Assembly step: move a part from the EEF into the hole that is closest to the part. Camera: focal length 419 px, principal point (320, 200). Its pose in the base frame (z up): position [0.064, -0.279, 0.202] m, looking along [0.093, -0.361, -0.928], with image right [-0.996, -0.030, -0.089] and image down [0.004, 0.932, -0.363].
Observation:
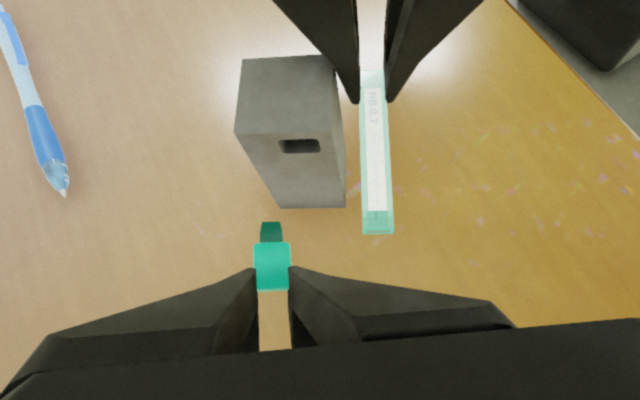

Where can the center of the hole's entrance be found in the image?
(299, 146)

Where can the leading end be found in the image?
(270, 222)

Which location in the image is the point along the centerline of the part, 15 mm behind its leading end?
(272, 273)

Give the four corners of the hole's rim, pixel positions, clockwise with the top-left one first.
(276, 140), (318, 138), (321, 152), (282, 153)

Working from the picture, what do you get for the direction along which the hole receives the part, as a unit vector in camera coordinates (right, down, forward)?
[0.03, -0.93, 0.36]

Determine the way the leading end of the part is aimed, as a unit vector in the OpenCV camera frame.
[-0.07, -0.93, 0.37]

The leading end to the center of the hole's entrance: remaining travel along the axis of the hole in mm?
27.3 mm

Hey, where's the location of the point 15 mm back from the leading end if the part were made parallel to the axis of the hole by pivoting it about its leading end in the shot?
(267, 273)

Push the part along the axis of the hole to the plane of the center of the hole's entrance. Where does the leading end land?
(277, 140)

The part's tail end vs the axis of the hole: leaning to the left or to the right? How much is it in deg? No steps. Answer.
right, 5.6°

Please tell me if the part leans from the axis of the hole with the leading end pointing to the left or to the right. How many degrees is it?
left, 5.6°

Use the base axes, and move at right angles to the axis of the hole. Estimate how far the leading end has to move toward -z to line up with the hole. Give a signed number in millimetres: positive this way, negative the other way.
4.0

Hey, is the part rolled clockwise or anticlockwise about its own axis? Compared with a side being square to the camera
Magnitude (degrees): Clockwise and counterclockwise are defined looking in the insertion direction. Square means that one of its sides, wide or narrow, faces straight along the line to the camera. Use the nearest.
clockwise, 0.6°

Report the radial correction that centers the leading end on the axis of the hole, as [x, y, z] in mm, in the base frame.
[-6.7, 0.0, -4.0]

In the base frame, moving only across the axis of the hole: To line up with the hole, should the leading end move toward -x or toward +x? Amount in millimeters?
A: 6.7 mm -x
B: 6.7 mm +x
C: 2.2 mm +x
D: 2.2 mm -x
A

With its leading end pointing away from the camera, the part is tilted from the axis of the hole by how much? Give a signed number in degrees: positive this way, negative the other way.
0.9

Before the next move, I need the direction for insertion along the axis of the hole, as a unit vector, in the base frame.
[0.00, -1.00, 0.00]

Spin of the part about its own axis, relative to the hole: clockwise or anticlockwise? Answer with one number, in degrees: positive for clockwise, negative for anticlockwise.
13.3

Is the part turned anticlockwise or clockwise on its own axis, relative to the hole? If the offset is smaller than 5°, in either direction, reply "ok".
clockwise

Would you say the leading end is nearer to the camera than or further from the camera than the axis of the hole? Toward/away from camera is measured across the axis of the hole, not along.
nearer

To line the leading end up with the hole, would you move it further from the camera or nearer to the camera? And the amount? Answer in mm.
further, 2.6 mm

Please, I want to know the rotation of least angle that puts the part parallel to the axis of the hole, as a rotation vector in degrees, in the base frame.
[0, 0, -6]
